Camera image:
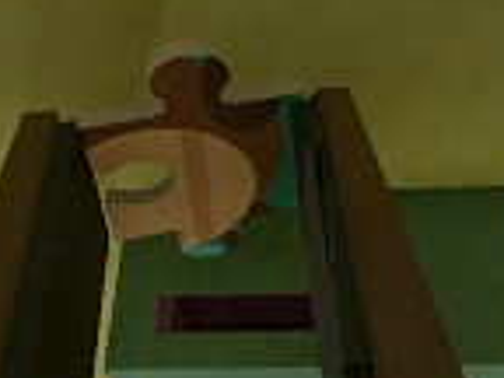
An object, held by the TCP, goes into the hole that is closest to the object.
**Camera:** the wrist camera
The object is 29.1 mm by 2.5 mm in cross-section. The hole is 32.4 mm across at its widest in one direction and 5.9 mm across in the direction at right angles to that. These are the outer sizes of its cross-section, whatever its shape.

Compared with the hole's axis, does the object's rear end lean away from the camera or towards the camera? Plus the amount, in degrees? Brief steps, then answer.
Leading end at (212, 248)
50 mm back along its center line: (185, 47)
If it were straight, that would be at (161, 74)
The difference has a component of 21.7 px away from the camera
At about 6.68 px/mm, that's 21.7 / 6.68 = 3.2 mm
Its rear end leans asin(3.2 / 50) = 4° that way, so its leading end points towards the camera
=> away, 4°

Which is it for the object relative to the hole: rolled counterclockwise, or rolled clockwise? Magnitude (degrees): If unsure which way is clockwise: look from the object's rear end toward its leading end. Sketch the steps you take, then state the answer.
Across its leading end, its midline runs from (190, 252) to (233, 244)
Matched to the hole, that would run from (190, 248) to (233, 248)
So it's rolled about 12° counterclockwise
=> counterclockwise, 12°

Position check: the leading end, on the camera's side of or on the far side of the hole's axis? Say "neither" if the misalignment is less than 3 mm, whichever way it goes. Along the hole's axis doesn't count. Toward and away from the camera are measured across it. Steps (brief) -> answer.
Leading end at (212, 248), hole at (260, 312)
Gap along the axis ≈ 17.0 mm
Pushed straight in, it lands at (222, 284)
Its miss has a component of 37.8 px away from the camera
Scale that way ≈ 5.47 px/mm
Offset = 37.8 / 5.47 = 6.9 mm
=> far side

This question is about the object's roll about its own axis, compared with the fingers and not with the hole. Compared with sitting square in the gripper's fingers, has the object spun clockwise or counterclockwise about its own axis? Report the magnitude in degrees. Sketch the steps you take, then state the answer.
Across its leading end, its midline runs from (190, 252) to (233, 244)
Square in the fingers, that would run from (190, 250) to (233, 246)
So it's rolled about 6° counterclockwise
=> counterclockwise, 6°

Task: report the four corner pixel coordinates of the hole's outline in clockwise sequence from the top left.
(174, 297), (348, 294), (350, 327), (171, 330)

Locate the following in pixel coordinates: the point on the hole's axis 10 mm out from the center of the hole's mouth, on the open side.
(257, 293)

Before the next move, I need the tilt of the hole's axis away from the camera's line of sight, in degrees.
18°

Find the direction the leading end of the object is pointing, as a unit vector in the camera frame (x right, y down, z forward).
[0.01, 0.72, 0.69]

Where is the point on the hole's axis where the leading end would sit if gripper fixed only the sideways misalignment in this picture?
(254, 278)
